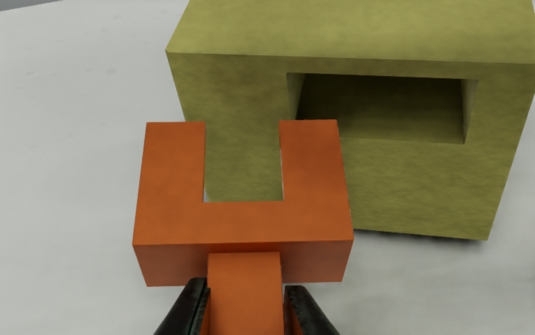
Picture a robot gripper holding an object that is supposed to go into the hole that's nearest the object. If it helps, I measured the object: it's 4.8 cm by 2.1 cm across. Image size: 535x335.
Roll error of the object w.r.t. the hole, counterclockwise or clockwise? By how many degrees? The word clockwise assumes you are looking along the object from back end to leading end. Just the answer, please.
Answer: Clockwise, 7 deg

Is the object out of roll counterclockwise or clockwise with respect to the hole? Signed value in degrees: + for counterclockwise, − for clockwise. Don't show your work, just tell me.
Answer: -7

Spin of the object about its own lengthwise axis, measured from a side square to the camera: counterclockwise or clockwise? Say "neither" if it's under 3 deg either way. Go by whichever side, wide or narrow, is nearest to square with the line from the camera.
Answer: neither

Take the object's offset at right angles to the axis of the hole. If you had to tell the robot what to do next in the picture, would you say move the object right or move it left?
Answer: I'd say move it right.

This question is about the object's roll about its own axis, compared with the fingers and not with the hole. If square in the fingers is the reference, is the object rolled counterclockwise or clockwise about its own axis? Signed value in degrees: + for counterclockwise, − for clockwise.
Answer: 1

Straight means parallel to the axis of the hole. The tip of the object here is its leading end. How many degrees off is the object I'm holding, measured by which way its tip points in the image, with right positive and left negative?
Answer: -13°

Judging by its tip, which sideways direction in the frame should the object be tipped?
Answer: Right
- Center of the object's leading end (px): (242, 146)
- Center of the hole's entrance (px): (377, 109)
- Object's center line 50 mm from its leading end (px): (245, 328)
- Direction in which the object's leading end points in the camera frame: [-0.04, -0.80, 0.60]
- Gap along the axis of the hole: 22.4 mm
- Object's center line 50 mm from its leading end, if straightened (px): (192, 317)
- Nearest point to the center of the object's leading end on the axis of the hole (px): (372, 167)
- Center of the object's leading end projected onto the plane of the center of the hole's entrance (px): (259, 91)
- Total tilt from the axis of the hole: 14 deg
